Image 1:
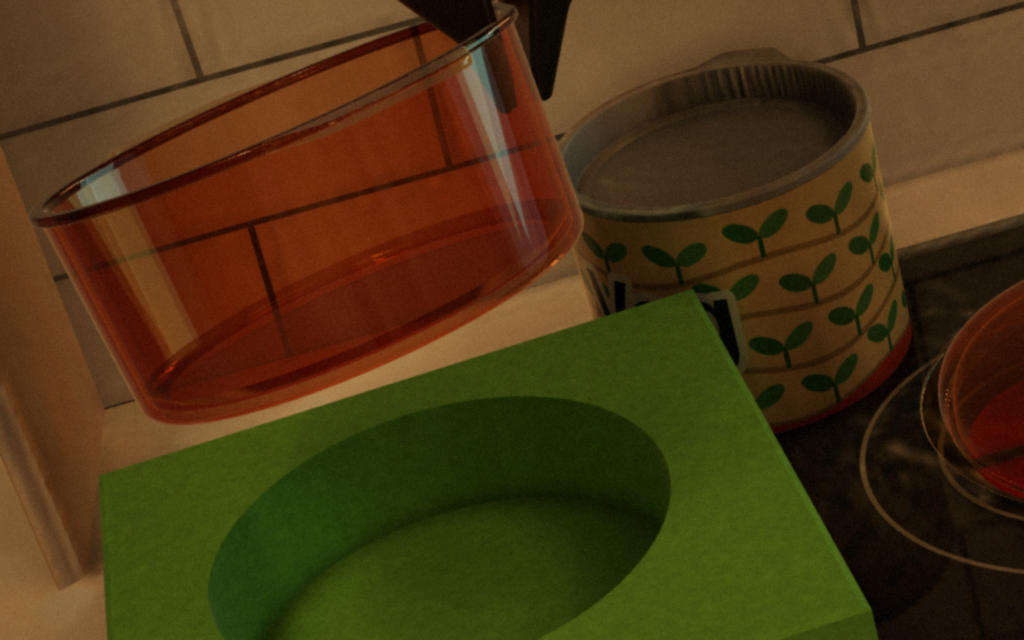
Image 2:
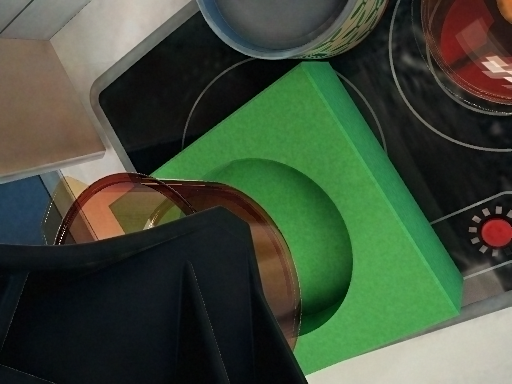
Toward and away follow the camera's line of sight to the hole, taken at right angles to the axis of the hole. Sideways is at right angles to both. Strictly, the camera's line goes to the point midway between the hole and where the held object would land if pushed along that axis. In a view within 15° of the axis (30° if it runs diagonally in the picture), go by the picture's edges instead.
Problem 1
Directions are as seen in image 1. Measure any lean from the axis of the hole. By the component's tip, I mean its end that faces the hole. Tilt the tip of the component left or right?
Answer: Left

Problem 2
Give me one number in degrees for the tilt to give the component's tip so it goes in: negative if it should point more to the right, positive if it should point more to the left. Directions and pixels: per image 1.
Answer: +6°

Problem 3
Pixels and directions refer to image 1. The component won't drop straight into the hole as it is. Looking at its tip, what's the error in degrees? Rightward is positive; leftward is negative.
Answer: +6°

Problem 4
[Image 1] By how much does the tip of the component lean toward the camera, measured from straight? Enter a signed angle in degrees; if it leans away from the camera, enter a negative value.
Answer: 16°
